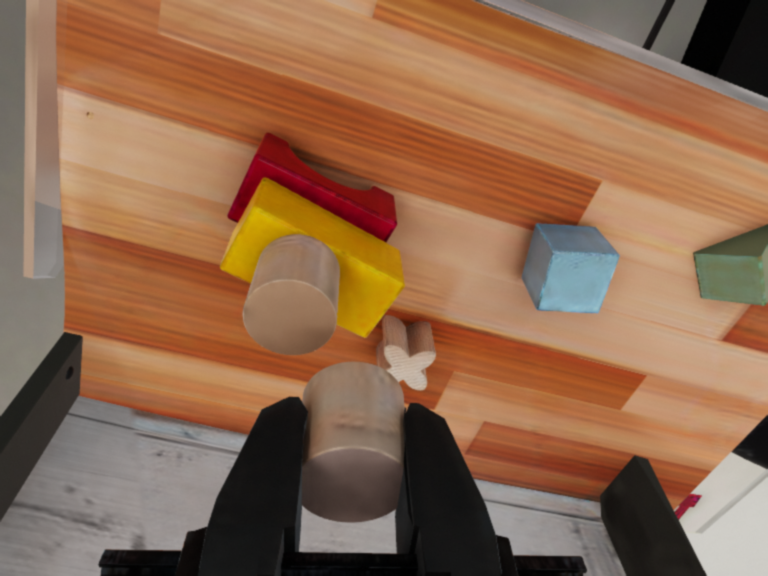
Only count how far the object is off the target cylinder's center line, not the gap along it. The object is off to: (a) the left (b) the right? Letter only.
b

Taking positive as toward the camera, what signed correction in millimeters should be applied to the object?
+11.7 mm
